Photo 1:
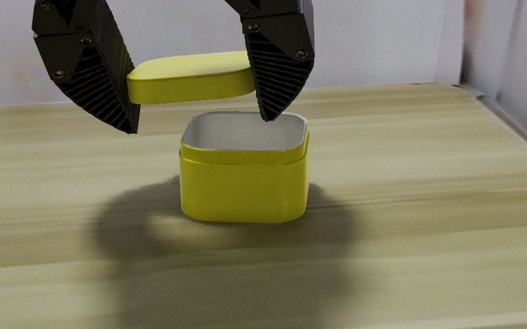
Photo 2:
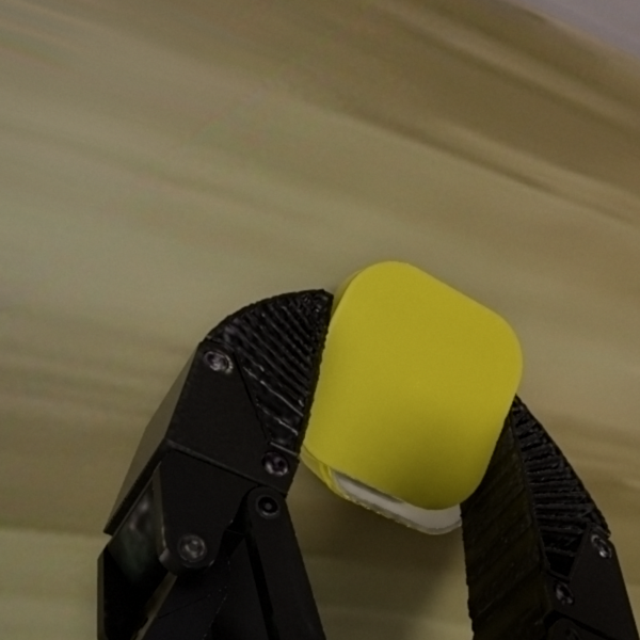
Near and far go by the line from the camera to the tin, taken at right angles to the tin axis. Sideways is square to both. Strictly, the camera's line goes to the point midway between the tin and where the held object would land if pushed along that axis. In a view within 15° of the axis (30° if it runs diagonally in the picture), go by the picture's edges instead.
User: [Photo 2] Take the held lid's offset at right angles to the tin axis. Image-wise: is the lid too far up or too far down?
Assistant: Too far up

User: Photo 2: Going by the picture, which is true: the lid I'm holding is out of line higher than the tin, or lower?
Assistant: higher

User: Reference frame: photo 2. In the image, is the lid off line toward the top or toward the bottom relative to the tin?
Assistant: Toward the top

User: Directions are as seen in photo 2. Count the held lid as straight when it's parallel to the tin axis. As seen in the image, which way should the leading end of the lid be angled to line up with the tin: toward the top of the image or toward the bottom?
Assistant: top

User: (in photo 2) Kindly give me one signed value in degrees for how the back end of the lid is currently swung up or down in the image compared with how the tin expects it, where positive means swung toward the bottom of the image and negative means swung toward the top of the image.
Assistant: -6°

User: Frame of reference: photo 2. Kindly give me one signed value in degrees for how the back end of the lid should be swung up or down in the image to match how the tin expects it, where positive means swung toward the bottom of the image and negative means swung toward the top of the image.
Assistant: +6°

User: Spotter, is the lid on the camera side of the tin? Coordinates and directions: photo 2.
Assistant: Yes

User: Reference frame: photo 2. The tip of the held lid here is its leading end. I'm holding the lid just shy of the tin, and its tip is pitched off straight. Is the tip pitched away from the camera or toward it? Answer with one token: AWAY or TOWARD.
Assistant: AWAY
